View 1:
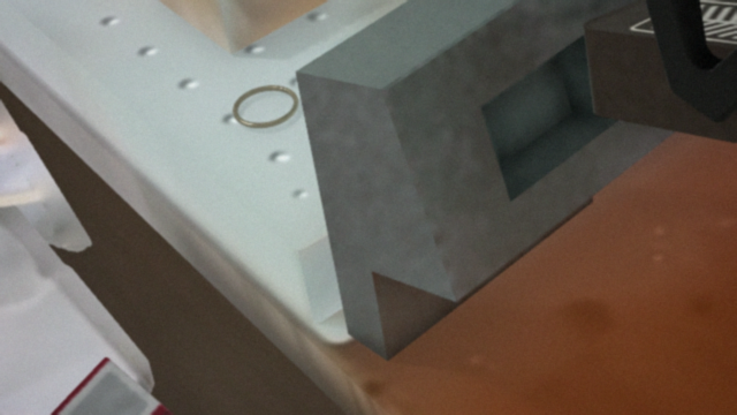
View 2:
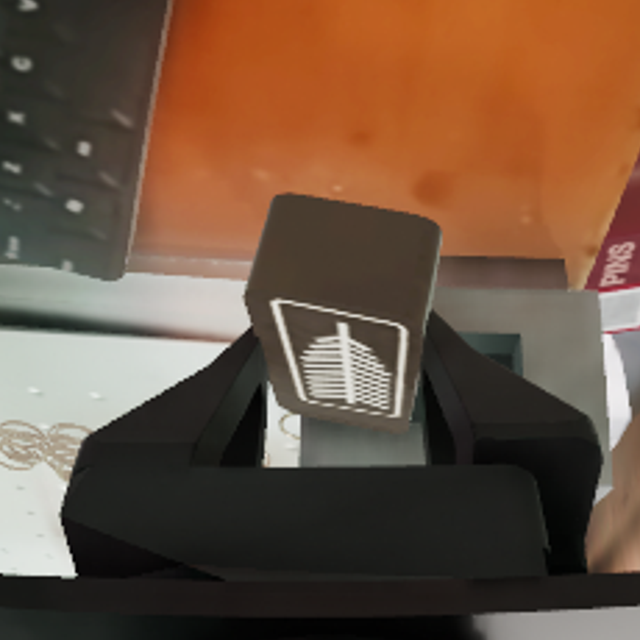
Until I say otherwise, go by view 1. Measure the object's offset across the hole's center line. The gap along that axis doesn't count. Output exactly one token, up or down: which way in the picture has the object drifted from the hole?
up
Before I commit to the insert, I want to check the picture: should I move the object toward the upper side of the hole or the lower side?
Move it toward the lower side in the picture.
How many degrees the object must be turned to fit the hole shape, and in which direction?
11° counterclockwise
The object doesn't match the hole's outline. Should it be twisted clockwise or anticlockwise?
anticlockwise
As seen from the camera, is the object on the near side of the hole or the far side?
far
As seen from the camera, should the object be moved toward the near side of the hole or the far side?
near
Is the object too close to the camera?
No.
